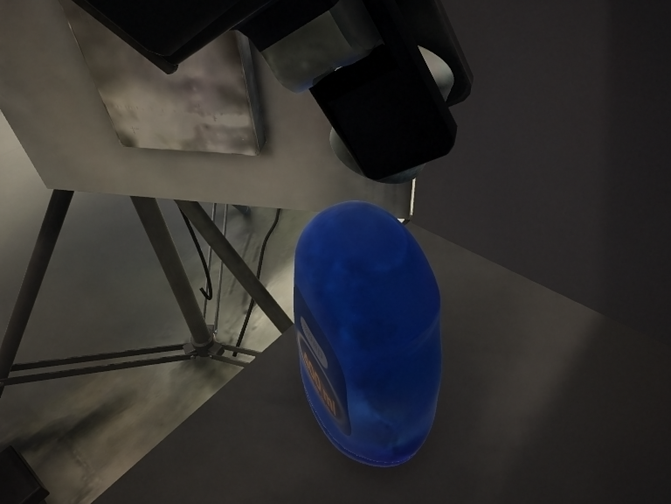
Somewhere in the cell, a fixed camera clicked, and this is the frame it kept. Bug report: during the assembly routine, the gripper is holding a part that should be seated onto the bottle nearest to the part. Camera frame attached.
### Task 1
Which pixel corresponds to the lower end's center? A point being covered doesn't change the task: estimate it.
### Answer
[376, 150]

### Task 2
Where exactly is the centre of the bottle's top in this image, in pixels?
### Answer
[359, 221]

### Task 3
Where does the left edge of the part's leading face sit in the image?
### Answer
[329, 137]

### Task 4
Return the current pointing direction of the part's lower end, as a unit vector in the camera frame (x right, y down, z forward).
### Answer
[-0.28, 0.62, 0.74]

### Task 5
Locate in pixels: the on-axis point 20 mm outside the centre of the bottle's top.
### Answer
[358, 167]

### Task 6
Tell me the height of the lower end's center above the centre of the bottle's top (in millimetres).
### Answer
27.0 mm

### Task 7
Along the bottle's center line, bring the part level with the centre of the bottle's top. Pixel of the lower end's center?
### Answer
[375, 227]

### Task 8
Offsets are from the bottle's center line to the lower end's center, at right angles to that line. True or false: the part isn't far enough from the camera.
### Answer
True

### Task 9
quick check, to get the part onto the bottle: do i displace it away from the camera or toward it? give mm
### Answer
away from the camera, 2.5 mm

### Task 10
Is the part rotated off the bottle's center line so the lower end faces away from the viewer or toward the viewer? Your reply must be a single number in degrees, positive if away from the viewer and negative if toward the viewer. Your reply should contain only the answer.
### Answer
3

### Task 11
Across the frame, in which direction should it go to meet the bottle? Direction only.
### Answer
left
